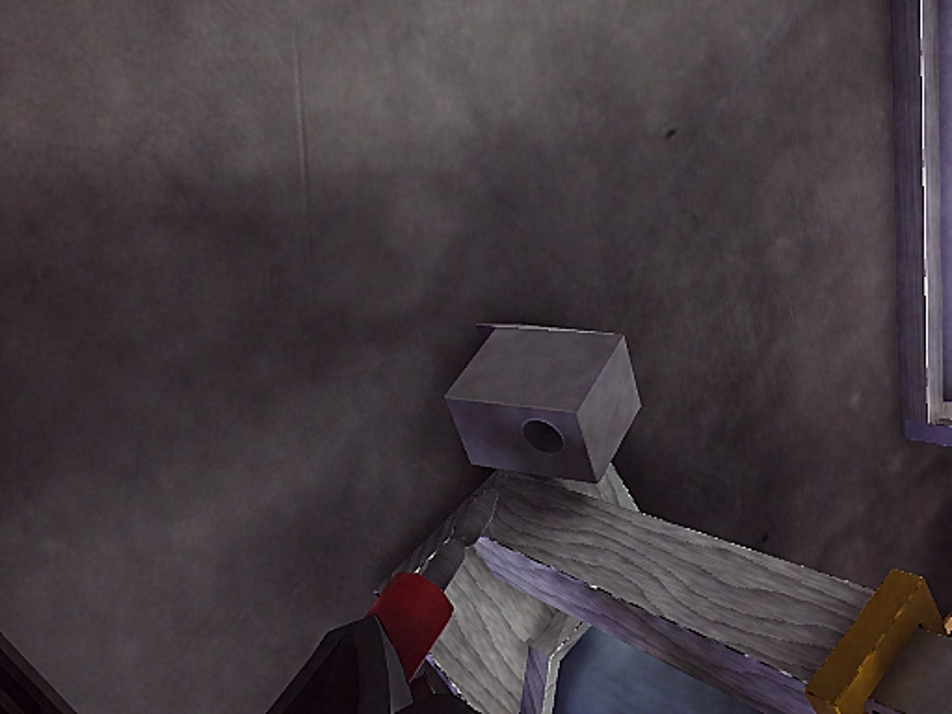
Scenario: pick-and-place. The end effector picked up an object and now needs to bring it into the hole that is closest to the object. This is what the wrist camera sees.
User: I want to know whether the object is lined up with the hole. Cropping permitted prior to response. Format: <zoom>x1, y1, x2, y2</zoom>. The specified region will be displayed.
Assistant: <zoom>380, 400, 620, 640</zoom>
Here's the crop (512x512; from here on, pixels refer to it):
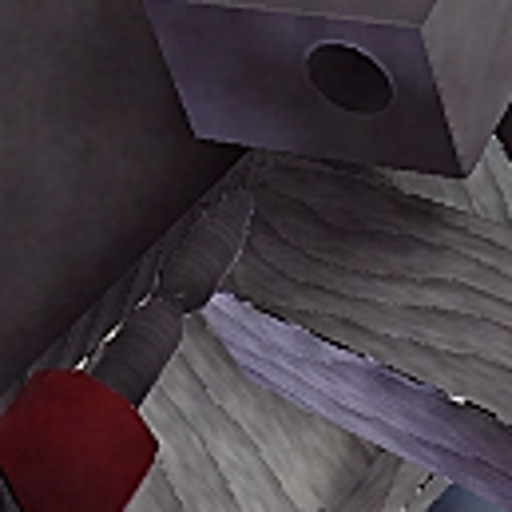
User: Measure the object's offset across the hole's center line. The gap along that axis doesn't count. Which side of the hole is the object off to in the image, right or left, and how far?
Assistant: Left, 3 mm
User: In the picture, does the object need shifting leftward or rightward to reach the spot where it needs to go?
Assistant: It needs shifting rightward.
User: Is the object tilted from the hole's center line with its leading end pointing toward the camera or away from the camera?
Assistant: away
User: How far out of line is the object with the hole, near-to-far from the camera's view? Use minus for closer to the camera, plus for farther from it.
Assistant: +8 mm
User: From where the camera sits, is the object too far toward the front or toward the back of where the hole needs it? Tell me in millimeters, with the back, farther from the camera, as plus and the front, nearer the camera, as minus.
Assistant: +8 mm
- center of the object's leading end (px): (245, 195)
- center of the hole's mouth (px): (348, 79)
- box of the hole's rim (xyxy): [307, 44, 391, 113]
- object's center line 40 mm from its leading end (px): (52, 481)
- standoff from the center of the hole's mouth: 15 mm
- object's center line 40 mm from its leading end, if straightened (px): (56, 491)
